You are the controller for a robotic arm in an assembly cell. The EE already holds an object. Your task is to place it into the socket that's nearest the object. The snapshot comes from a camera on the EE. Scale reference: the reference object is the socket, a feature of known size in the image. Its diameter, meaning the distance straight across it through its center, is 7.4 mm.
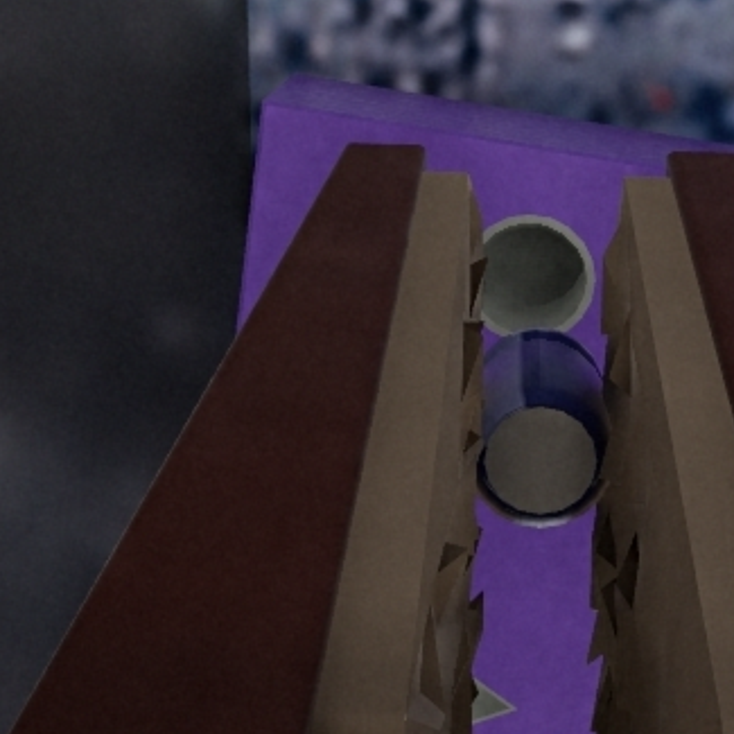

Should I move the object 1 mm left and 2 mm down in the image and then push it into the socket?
No. Swing the object's back end 3 degrees down in the image, pivoting on its leading end. Then make that move, and slide it straight in.
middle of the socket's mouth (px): (529, 279)
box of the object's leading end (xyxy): [472, 324, 603, 450]
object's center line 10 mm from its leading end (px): (540, 454)
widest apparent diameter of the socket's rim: 116 px
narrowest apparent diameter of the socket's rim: 110 px
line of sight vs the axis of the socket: 15 degrees
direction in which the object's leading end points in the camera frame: [0.00, -0.24, 0.97]
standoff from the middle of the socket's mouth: 26 mm
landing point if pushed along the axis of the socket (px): (542, 254)
